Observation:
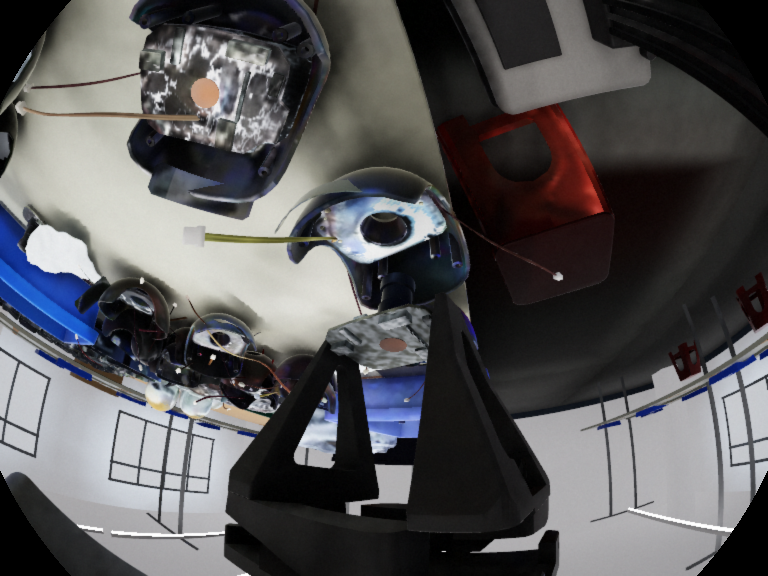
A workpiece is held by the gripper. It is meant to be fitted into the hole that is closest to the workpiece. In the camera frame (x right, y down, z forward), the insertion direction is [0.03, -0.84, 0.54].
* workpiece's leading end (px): [398, 283]
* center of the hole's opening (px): [383, 229]
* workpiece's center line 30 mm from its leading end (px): [393, 337]
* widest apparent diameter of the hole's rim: 47 px
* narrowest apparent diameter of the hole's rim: 33 px
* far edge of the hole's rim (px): [383, 245]
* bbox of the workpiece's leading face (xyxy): [381, 271, 415, 294]
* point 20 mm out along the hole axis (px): [381, 260]
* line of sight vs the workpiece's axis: 48°
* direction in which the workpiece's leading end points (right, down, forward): [0.09, -0.75, 0.65]
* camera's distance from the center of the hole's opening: 15.0 cm
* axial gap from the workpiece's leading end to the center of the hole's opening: 27 mm
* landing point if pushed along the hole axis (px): [398, 240]
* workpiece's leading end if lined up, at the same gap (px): [381, 273]
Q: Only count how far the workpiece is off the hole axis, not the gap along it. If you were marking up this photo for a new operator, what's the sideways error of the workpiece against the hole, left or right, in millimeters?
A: Right, 8 mm
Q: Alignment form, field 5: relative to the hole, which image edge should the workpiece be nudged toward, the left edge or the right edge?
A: Left edge
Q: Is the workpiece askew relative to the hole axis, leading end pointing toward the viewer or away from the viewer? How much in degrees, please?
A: away, 8°
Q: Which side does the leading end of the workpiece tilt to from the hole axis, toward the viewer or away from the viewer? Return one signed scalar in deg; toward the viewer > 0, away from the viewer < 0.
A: -8
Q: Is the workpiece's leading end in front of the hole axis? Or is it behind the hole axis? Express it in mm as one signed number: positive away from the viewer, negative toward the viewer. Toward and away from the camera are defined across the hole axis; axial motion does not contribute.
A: 8
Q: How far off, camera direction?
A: 8 mm too far from the camera.
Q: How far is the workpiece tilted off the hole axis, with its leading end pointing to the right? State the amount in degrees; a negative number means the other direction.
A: 3
